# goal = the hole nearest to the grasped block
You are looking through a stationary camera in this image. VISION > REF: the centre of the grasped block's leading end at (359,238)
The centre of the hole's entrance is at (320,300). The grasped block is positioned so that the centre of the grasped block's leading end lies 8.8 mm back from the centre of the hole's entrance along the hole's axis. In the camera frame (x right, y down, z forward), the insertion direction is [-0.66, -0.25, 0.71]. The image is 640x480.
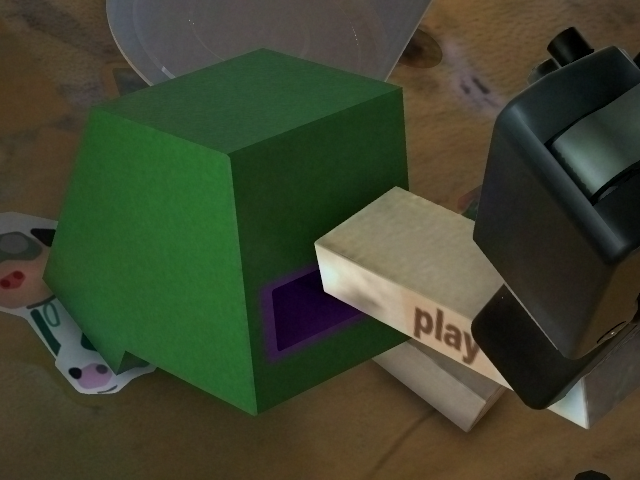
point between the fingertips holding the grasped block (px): (557,337)
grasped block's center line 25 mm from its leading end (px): (442,278)
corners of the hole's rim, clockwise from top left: (271,290), (361,250), (366,310), (277,352)
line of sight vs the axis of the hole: 46°
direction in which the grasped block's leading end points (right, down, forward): [-0.67, -0.34, 0.66]
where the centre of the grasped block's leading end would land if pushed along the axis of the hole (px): (332,227)
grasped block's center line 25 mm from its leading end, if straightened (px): (441,268)

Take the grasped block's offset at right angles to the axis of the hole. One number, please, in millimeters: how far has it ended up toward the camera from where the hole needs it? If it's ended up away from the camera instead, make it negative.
+4.9 mm

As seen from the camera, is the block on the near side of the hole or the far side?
near

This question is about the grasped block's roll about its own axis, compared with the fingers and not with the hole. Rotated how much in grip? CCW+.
+11°

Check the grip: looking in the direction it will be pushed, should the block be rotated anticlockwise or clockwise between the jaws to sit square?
It should be rotated clockwise between the jaws.

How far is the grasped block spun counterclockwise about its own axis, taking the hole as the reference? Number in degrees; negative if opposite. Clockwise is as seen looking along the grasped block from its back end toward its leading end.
12

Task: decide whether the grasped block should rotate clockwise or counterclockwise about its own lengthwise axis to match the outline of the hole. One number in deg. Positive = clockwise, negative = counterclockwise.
12

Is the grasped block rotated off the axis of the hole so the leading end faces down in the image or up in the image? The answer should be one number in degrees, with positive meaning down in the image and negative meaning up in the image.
-4

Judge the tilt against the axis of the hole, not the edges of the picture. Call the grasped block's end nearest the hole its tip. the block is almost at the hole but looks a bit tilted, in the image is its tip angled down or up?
its tip is angled up.

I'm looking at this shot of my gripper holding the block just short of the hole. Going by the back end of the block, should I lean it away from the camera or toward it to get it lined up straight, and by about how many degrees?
Toward the camera, 4°

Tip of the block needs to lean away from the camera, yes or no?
Yes
